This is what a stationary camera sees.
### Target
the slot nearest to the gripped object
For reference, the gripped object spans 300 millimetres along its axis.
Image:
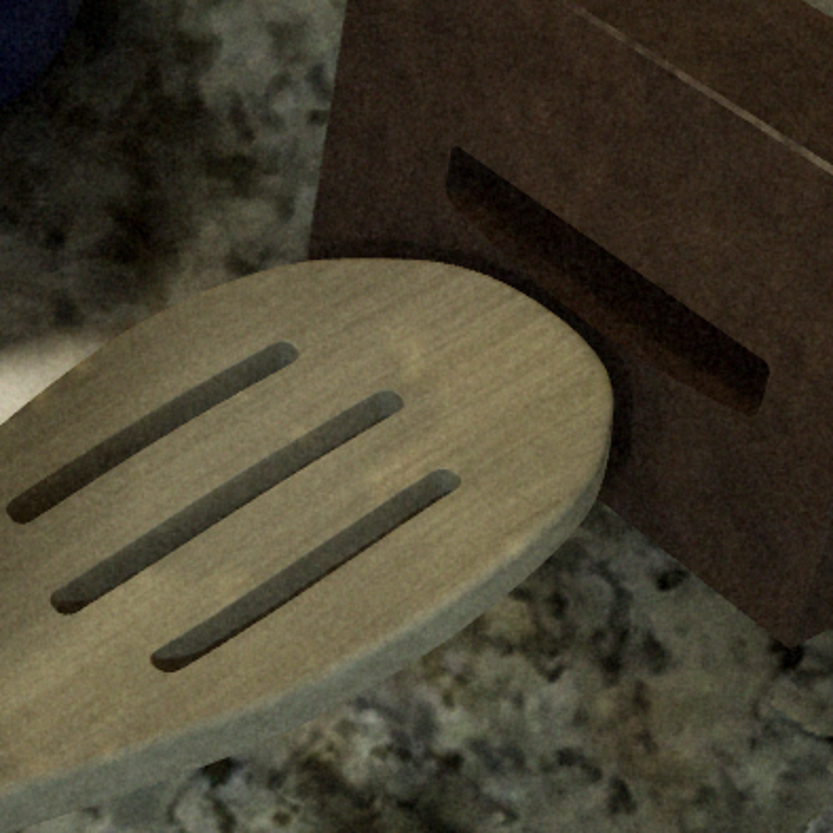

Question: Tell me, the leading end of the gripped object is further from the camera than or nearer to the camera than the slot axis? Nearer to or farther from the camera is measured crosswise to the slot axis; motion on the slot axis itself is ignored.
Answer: Further
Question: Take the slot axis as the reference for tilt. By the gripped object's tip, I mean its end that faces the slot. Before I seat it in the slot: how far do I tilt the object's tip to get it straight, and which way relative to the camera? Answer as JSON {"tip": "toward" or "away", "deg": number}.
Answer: {"tip": "away", "deg": 8.1}
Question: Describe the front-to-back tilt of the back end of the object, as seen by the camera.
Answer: Leaning away from the camera
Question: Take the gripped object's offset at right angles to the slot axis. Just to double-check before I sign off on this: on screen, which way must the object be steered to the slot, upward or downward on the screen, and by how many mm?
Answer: Upward, 3 mm
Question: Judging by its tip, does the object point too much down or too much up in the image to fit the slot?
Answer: up
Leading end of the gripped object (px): [550, 324]
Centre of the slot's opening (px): [595, 285]
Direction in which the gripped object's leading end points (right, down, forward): [0.71, -0.46, 0.53]
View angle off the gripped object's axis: 57.6 deg
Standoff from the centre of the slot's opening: 5 mm
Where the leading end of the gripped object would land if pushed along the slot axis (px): [581, 314]
